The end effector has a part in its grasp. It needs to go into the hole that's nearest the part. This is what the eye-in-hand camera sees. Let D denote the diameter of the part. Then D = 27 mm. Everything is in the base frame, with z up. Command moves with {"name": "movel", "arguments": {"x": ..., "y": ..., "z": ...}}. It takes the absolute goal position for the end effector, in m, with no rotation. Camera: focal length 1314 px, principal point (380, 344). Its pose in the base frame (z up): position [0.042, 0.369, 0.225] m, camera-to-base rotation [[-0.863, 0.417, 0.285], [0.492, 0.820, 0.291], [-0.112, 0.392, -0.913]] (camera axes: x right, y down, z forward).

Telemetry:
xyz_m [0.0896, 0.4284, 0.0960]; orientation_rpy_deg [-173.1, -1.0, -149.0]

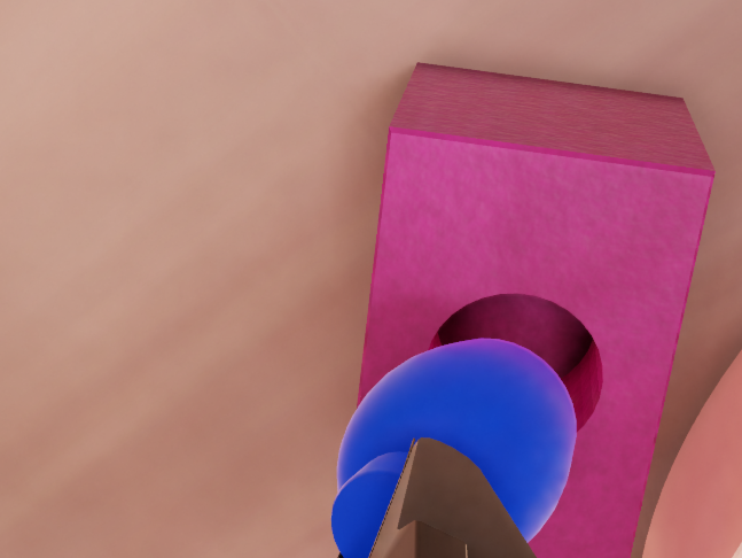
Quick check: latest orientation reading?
[-173.1, -1.0, -149.0]
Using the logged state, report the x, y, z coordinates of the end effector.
[0.0896, 0.4284, 0.0960]
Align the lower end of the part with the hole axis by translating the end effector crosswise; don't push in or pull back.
{"name": "movel", "arguments": {"x": 0.0907, "y": 0.4346, "z": 0.0960}}
